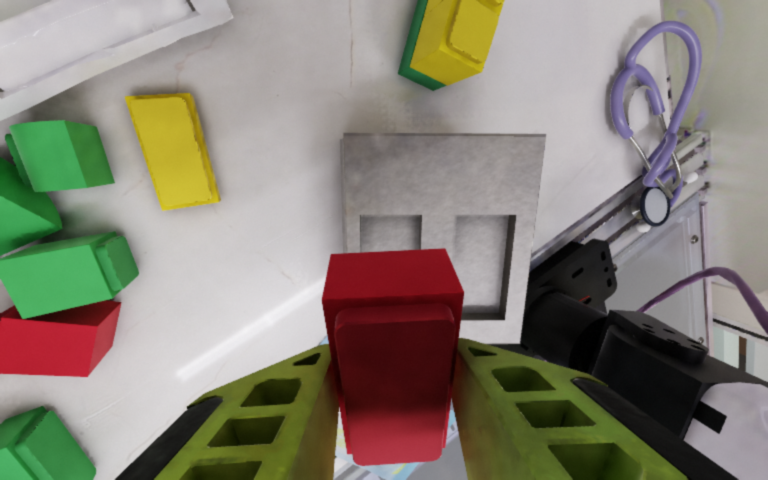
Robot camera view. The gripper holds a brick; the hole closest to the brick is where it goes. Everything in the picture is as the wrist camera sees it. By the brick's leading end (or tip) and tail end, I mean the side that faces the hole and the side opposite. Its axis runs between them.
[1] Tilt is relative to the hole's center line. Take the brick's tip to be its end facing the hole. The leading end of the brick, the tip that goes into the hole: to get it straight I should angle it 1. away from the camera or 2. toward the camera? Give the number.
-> 1

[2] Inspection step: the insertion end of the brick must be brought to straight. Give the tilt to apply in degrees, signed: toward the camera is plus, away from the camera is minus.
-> -15°

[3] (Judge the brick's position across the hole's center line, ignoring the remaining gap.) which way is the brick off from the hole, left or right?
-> left

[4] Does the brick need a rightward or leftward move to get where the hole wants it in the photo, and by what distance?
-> Rightward, 2.4 mm

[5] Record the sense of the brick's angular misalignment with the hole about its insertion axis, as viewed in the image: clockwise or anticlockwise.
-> anticlockwise

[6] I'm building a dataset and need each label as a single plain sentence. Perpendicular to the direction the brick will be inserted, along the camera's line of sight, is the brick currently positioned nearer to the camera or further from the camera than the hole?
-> It is positioned nearer to the camera.

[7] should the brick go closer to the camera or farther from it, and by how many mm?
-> farther from the camera, 9.8 mm
